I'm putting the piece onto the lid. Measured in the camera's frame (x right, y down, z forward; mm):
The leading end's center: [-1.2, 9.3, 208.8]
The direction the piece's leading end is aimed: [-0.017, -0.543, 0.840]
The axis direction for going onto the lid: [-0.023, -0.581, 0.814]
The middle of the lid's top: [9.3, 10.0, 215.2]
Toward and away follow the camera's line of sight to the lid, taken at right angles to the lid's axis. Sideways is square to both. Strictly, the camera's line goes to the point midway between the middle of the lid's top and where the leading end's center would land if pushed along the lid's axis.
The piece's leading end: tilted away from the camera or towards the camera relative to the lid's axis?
Away
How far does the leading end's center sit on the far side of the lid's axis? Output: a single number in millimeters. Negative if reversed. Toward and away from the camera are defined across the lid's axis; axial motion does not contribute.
-5.0
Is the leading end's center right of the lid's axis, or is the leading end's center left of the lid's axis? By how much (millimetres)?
Left, 10.3 mm
